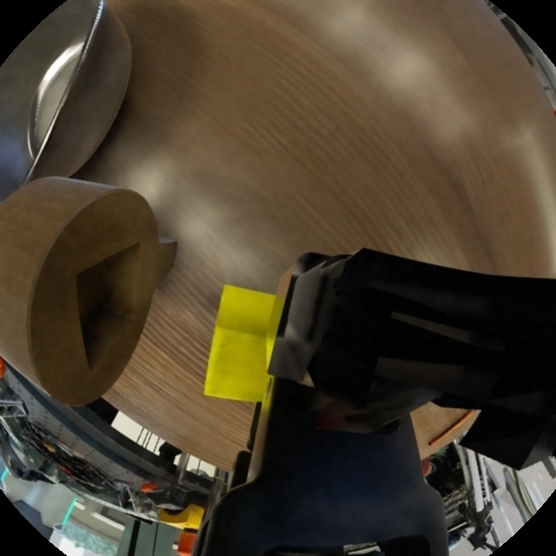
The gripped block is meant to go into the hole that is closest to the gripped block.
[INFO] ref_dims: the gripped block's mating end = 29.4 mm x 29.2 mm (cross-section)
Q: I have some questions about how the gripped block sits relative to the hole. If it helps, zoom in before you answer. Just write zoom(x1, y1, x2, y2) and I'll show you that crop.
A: zoom(0, 200, 270, 470)
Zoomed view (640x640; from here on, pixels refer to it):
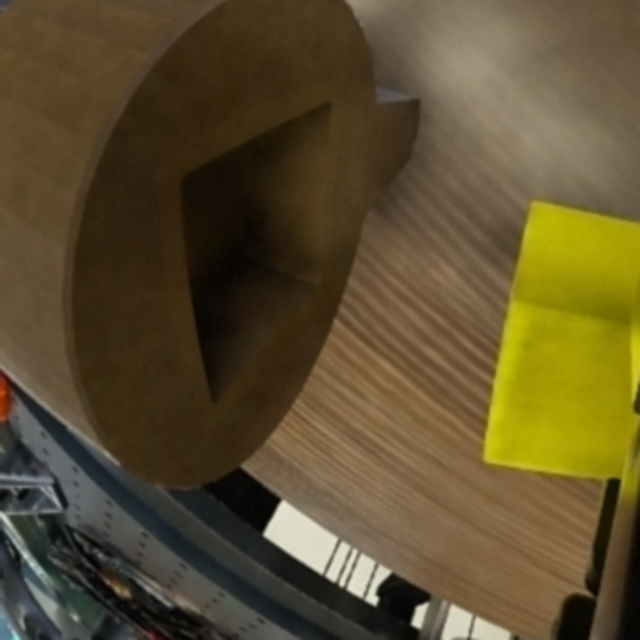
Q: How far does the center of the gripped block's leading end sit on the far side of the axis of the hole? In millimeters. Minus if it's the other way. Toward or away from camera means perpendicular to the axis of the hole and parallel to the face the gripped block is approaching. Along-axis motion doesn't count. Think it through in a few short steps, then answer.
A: Leading end at x=504, y=326, hole at x=266, y=245
Gap along the axis ≈ 30.8 mm
Pushed straight in, it lands at x=320, y=264
Its miss has a component of 57.0 px further from the camera
Scale that way ≈ 3.1 px/mm
Offset = 57.0 / 3.1 = 18.4 mm
Answer: 18.4
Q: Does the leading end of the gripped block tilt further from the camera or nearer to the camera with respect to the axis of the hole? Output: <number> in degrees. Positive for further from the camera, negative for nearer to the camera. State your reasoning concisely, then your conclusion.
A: If it were straight, the gripped block would be seen about 85° from end-on
It's seen about 90° from end-on
Its back end leans 90 - 85 = 5° further from the camera, so its leading end points nearer to the camera
Answer: -5
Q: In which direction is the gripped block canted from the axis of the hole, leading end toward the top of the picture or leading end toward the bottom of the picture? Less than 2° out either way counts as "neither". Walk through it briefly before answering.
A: Leading end at x=504, y=326
10 mm back along its center line: x=570, y=340
If it were straight, that would be at x=569, y=345
The difference has a component of 5.3 px toward the top of the picture
At about 6.68 px/mm, that's 5.3 / 6.68 = 0.8 mm
Its back end leans asin(0.8 / 10) = 5° that way, so its leading end points toward the bottom of the picture
Answer: down
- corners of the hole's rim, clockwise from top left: x=178, y=177, x=332, y=99, x=321, y=284, x=213, y=407
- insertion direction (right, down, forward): [-0.96, -0.28, -0.10]
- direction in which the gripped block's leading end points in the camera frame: [-0.95, -0.23, -0.21]
